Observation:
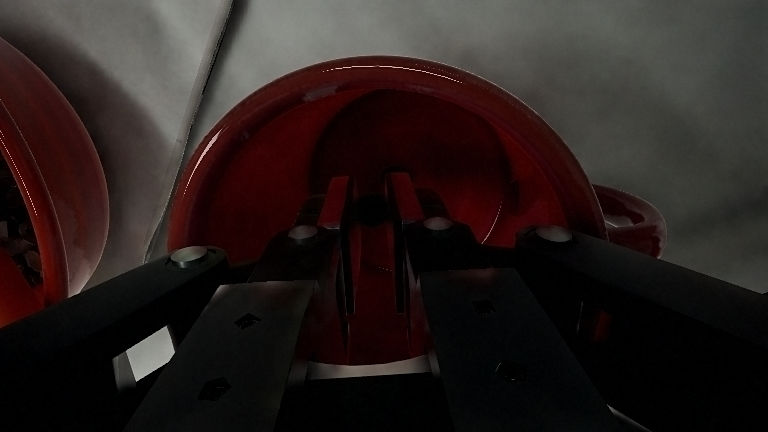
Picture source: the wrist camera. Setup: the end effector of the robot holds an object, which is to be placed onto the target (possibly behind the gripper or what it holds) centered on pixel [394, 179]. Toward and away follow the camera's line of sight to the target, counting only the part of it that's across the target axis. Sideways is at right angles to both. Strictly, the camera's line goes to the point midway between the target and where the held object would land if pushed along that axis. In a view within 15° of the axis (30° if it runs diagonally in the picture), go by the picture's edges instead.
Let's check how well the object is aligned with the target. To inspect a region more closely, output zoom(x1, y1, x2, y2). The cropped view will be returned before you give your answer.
zoom(320, 140, 430, 250)
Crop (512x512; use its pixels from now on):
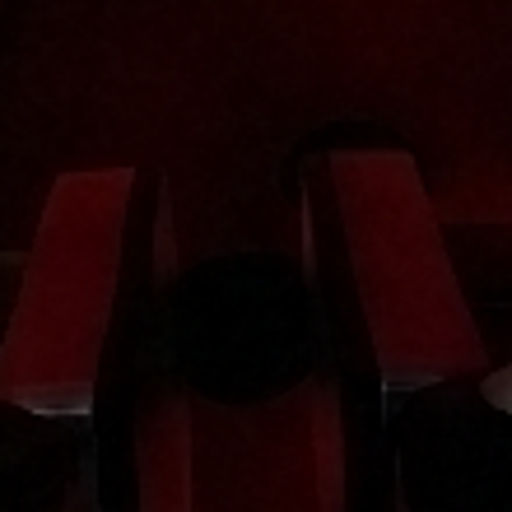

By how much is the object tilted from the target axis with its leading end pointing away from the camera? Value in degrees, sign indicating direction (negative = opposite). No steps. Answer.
11.0

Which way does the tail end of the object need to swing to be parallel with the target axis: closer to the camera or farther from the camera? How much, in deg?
11.0° farther

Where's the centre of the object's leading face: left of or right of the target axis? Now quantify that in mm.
2.3 mm left
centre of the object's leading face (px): [249, 317]
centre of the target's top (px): [347, 184]
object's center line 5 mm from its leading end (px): [243, 331]
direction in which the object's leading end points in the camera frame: [0.05, -0.18, 0.98]
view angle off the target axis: 16.5°
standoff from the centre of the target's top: 34.4 mm
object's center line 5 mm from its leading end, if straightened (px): [235, 345]
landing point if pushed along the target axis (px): [319, 175]
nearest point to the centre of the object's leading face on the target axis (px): [285, 329]
